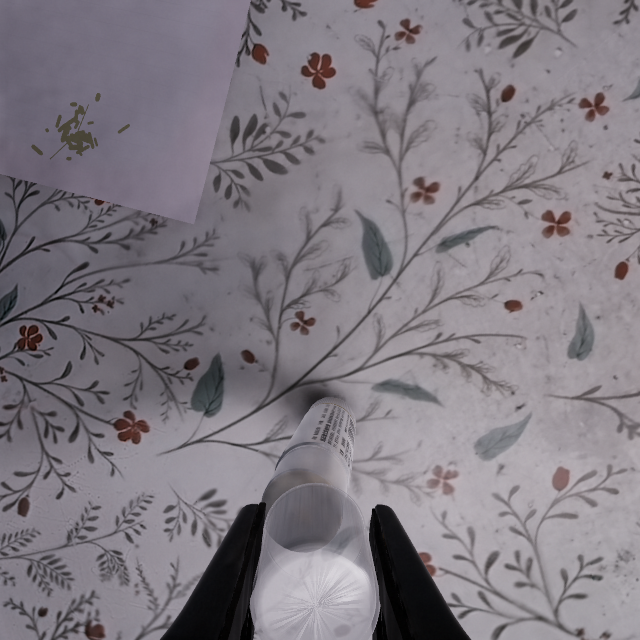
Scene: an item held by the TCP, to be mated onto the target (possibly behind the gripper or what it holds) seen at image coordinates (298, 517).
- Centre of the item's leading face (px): (315, 533)
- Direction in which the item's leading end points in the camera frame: [-0.02, -0.03, 1.00]
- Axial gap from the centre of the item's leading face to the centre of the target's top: 6.7 mm
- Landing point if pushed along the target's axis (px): (318, 519)
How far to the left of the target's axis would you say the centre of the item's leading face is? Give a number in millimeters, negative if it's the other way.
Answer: -5.2
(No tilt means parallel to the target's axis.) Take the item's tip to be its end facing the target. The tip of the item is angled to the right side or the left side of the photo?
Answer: It is angled to the left side.
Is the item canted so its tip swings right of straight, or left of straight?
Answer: Left
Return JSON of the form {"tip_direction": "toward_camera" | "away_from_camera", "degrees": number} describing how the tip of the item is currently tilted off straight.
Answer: {"tip_direction": "away_from_camera", "degrees": 3}
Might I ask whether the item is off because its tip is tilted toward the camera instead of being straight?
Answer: No
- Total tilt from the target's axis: 8 degrees
